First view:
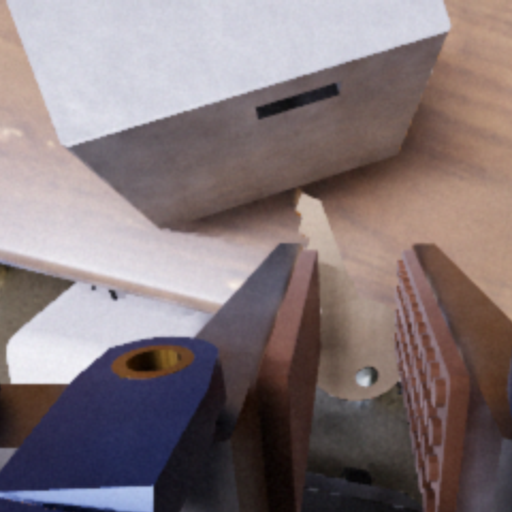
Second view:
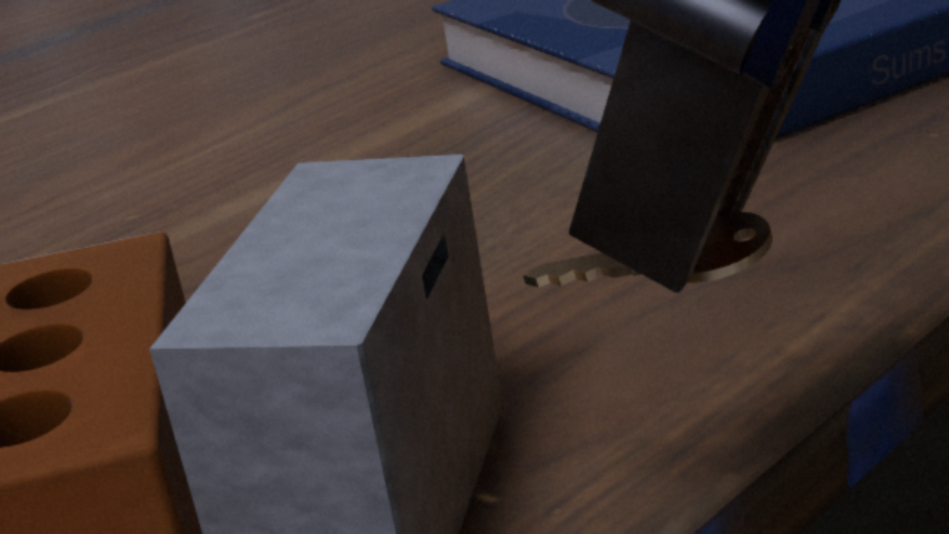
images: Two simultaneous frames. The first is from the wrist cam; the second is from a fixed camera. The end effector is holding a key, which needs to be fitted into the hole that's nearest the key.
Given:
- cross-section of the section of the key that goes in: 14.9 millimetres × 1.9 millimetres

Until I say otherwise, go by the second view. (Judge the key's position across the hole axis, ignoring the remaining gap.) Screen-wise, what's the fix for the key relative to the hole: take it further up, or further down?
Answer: Take it further up on the screen.
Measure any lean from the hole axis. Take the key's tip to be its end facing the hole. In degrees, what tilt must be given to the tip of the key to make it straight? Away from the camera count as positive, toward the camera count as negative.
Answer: -5°
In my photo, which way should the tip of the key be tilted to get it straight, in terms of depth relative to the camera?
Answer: Toward the camera
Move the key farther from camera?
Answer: Yes
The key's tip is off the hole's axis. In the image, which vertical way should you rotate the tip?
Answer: Up
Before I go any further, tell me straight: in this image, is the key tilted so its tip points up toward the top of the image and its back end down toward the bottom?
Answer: No
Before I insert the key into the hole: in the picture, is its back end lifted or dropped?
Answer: Lifted
